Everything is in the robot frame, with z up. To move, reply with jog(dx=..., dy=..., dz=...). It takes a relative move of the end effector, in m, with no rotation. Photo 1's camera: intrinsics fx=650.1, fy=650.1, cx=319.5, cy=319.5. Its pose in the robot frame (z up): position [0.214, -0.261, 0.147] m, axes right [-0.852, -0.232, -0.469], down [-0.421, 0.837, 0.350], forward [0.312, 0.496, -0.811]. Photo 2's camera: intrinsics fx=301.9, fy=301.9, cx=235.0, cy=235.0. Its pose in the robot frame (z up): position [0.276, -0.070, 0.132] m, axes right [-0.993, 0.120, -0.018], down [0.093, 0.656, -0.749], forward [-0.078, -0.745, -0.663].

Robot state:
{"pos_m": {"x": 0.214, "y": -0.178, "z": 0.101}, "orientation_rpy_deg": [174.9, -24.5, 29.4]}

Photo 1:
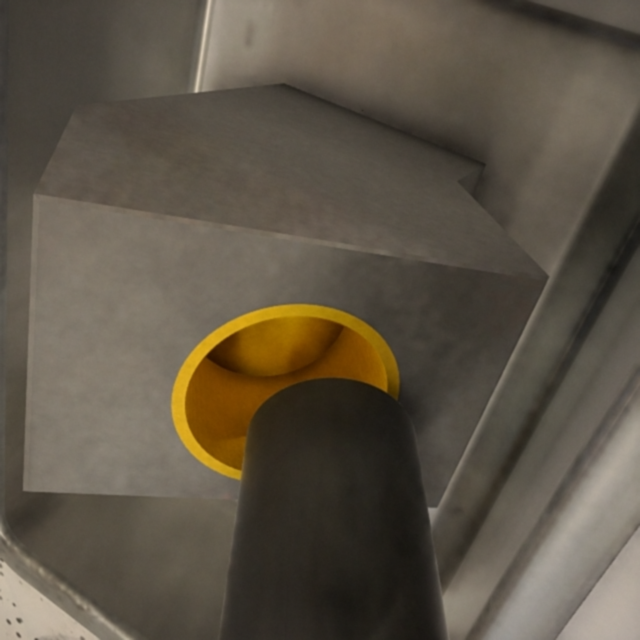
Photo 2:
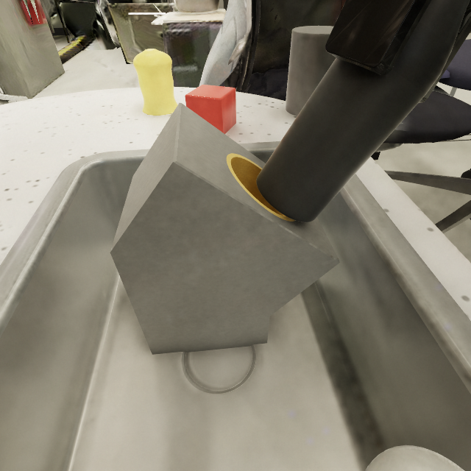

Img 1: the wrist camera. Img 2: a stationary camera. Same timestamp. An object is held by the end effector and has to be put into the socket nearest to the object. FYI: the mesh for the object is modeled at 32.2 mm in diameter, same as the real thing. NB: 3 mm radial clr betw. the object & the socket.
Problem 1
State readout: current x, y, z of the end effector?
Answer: {"x": 0.214, "y": -0.178, "z": 0.101}

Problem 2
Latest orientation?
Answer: [174.9, -24.5, 29.4]
